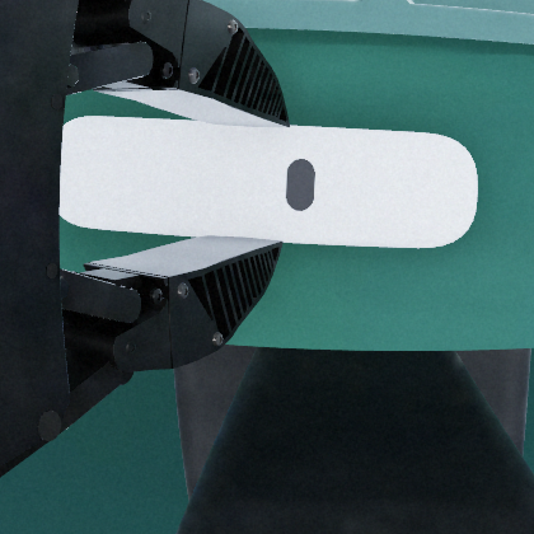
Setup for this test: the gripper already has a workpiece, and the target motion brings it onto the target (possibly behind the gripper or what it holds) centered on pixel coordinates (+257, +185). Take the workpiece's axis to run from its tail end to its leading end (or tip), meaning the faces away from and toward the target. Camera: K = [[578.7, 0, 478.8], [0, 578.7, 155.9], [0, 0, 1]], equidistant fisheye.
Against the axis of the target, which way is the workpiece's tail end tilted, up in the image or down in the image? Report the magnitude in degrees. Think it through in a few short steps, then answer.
Leading end at (249, 181)
10 mm back along its center line: (243, 182)
If it were straight, that would be at (244, 182)
The difference has a component of 0.7 px up in the image
At about 3.17 px/mm, that's 0.7 / 3.17 = 0.2 mm
Its tail end leans asin(0.2 / 10) = 1° that way, so its leading end points down in the image
Answer: 1 degree up
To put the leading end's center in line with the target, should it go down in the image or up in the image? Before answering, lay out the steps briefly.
Leading end at (249, 181), target at (257, 185)
Gap along the axis ≈ 2.2 mm
Pushed straight on, it lands at (250, 181)
Its miss has a component of 4.3 px up in the image
Scale that way ≈ 2.97 px/mm
Offset = 4.3 / 2.97 = 1.4 mm
Answer: down
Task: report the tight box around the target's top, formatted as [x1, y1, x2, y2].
[59, 124, 477, 246]
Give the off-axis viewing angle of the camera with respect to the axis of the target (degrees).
9
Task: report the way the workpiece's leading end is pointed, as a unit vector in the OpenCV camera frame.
[-0.21, 0.03, 0.98]
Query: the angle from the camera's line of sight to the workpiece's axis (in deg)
11
